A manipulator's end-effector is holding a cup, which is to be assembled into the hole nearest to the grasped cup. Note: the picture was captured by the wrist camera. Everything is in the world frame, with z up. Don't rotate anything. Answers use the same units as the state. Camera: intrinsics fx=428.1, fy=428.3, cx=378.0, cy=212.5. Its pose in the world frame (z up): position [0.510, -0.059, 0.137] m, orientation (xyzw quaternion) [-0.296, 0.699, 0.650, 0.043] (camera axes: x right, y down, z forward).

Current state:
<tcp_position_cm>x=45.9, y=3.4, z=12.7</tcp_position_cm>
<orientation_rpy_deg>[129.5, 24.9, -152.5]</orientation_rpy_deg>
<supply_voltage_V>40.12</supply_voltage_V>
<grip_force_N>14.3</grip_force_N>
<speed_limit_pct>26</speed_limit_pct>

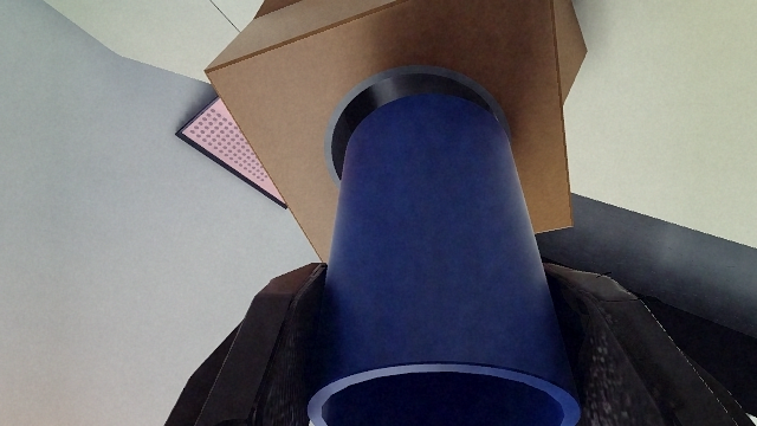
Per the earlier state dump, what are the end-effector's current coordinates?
x=45.9, y=3.4, z=12.7
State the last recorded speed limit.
26%
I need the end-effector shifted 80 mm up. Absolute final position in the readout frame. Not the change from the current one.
x=45.9, y=3.4, z=20.7
